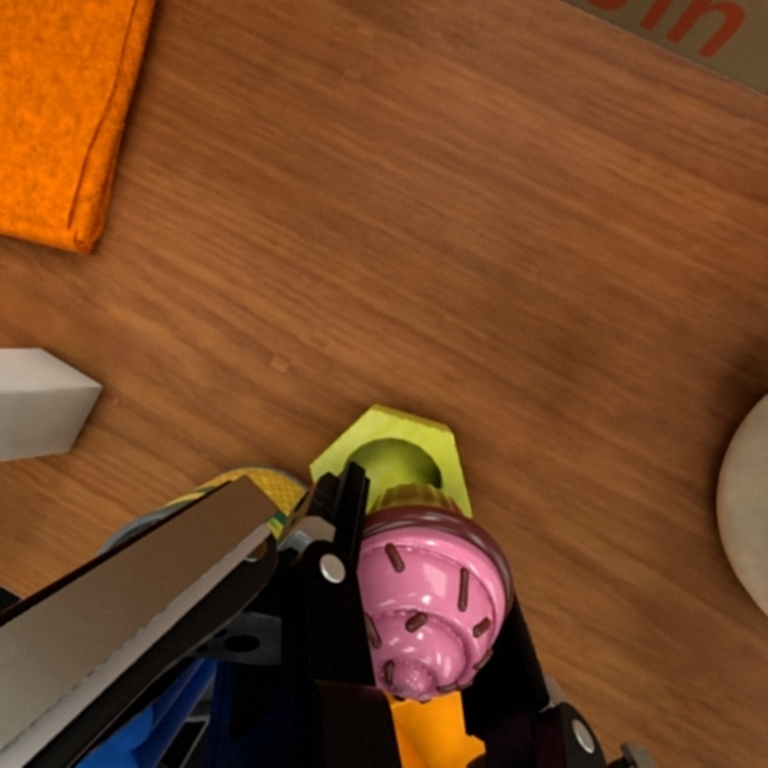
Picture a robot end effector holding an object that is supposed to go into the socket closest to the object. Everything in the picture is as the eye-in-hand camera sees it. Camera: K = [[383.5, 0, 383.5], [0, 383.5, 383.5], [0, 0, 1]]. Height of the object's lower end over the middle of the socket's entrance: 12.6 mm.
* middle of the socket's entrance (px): [389, 491]
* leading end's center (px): [414, 523]
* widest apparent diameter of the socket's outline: 109 px
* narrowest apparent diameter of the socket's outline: 107 px
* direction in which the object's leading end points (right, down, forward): [0.06, -0.33, 0.94]
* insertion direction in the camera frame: [0.06, -0.02, 1.00]
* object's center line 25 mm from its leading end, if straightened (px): [415, 559]
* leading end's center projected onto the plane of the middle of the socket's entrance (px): [413, 509]
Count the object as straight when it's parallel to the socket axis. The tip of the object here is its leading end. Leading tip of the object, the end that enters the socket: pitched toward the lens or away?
Toward the lens
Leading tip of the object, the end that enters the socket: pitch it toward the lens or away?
Away
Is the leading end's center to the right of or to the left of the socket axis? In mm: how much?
9.1 mm right
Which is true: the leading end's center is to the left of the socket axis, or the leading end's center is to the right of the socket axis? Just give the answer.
right
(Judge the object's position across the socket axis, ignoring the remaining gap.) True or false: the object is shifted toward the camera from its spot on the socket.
False
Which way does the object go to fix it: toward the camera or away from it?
Toward the camera, 6.1 mm.
